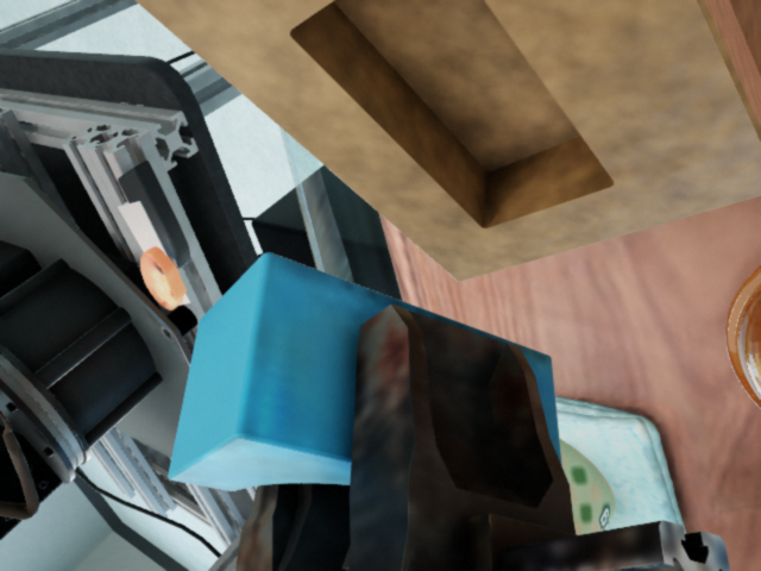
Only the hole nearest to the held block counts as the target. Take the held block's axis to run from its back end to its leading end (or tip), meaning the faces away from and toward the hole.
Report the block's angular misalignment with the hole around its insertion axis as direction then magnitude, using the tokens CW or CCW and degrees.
CCW 17
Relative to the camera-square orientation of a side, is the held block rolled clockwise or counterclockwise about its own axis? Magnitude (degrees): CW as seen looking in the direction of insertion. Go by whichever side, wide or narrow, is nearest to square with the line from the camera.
clockwise, 33°
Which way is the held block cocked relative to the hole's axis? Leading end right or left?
left
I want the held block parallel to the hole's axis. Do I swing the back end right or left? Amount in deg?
left, 6°
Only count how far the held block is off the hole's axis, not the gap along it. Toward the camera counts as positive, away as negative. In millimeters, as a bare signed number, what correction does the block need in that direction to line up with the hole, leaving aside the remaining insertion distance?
23
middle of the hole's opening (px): (465, 115)
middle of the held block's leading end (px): (380, 338)
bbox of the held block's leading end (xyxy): [197, 249, 554, 398]
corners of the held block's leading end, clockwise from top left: (266, 249), (554, 356), (458, 398), (197, 319)
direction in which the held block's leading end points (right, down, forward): [0.04, -0.86, 0.51]
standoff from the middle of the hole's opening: 37 mm
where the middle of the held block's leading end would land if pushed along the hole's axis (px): (404, 188)
